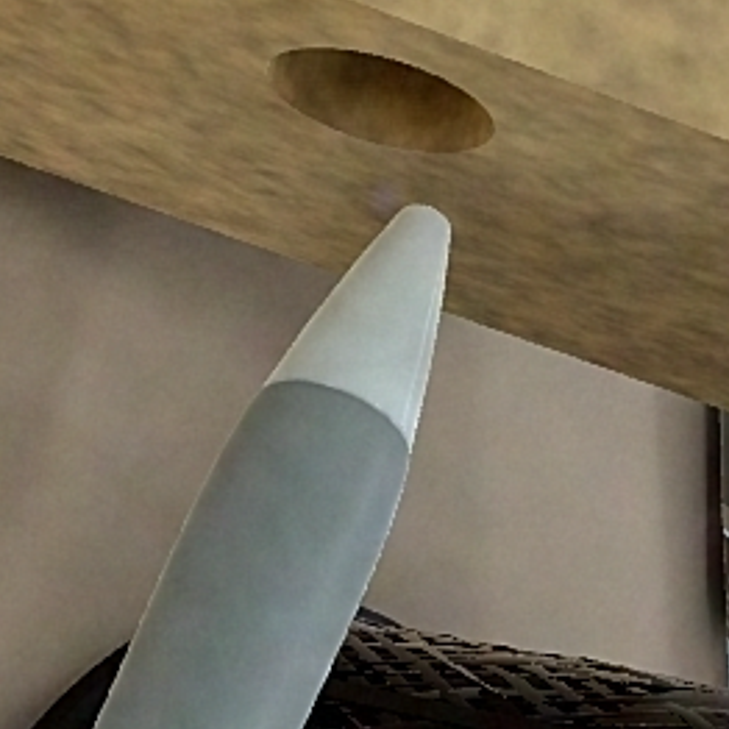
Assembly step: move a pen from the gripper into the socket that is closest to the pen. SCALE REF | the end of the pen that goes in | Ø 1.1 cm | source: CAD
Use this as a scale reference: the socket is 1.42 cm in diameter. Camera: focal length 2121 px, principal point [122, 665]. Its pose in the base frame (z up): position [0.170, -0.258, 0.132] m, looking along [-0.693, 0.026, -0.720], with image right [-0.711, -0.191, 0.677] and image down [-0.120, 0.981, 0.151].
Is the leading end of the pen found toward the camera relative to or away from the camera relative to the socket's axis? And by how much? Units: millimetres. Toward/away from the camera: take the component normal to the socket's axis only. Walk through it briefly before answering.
Leading end at [426, 220], socket at [379, 102]
Gap along the axis ≈ 5.2 mm
Pushed straight in, it lands at [449, 141]
Its miss has a component of 18.7 px away from the camera
Scale that way ≈ 5.88 px/mm
Offset = 18.7 / 5.88 = 3.2 mm
Final answer: 3.2 mm away
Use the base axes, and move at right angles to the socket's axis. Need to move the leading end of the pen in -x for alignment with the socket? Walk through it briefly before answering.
Move right ≈ -4.8 mm, along [-0.67, 0.10, 0.73]
Move away from the camera ≈ -3.2 mm, along [-0.73, 0.10, -0.68]
x: -4.8 × -0.67 + -3.2 × -0.73 = 5.6 mm
Final answer: No
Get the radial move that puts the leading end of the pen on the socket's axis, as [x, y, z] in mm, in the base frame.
[5.5, -0.8, -1.3]
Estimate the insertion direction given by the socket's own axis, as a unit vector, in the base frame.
[-0.14, -0.99, 0.00]
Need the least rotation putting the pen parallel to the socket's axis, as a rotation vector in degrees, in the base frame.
[-6, 1, 17]
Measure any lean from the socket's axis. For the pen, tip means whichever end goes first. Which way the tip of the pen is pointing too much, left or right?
It points too much to the right.
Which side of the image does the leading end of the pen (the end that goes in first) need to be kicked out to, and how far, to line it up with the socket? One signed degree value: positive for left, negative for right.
7°
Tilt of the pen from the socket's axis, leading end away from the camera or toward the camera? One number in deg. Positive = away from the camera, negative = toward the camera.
16
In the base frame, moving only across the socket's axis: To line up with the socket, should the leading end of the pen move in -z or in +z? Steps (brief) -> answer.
Move right ≈ -4.8 mm, along [-0.67, 0.10, 0.73]
Move away from the camera ≈ -3.2 mm, along [-0.73, 0.10, -0.68]
z: -4.8 × 0.73 + -3.2 × -0.68 = -1.3 mm
Final answer: -z
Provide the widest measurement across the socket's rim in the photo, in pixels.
237
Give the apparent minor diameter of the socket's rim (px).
85
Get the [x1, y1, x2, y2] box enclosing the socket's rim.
[265, 47, 493, 152]
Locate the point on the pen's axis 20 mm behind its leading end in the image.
[304, 490]
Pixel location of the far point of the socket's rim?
[369, 141]
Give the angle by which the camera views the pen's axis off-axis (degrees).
56
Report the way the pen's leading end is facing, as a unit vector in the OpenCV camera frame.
[0.40, -0.85, 0.34]
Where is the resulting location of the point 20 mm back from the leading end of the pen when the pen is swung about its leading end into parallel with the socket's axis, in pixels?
[333, 532]
